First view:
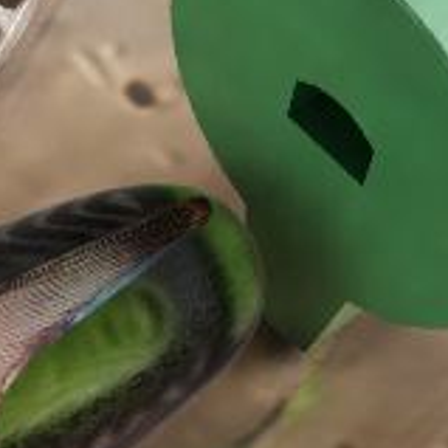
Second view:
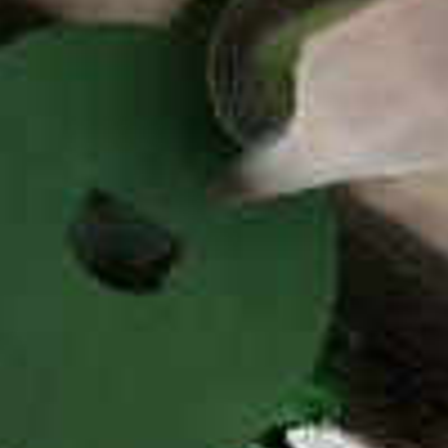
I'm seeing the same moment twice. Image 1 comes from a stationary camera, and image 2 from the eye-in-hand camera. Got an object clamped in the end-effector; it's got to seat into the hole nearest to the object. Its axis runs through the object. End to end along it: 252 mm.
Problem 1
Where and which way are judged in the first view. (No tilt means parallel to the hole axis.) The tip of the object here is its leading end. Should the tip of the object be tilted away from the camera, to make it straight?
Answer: No
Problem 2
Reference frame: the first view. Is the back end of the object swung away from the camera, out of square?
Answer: No
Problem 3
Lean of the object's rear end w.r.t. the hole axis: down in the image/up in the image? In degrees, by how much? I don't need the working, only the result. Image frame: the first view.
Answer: up, 3°
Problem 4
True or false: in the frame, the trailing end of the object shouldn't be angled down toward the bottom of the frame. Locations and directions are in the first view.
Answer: False
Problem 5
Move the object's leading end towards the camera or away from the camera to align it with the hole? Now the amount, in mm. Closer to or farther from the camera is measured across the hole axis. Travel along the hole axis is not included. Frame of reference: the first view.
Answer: towards, 4.6 mm
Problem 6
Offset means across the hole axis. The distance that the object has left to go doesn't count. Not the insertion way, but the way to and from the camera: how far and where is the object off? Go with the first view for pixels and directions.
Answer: 4.6 mm too far from the camera
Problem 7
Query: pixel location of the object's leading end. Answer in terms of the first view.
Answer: [205, 204]
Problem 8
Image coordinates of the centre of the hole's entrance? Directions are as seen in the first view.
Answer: [331, 127]
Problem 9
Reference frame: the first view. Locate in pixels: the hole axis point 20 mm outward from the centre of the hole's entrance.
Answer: [215, 207]
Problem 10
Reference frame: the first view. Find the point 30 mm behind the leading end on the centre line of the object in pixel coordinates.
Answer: [21, 316]
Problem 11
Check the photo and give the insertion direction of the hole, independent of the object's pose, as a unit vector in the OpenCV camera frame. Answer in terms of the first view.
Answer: [0.72, -0.49, 0.49]
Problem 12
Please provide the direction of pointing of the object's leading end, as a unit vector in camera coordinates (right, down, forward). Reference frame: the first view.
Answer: [0.72, -0.42, 0.55]
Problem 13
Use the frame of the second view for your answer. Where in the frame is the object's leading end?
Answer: [212, 195]
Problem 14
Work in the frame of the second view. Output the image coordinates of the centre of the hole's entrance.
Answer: [120, 247]
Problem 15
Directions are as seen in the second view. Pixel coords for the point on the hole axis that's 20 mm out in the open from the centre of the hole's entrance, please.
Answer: [184, 207]
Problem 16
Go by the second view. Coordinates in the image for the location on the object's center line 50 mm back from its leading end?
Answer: [395, 112]
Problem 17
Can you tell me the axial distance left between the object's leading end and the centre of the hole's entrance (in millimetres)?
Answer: 18.3 mm
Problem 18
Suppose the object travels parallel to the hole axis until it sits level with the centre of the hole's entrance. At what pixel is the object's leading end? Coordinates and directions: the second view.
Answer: [153, 232]
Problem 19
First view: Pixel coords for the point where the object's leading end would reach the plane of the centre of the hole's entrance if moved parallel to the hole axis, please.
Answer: [311, 131]
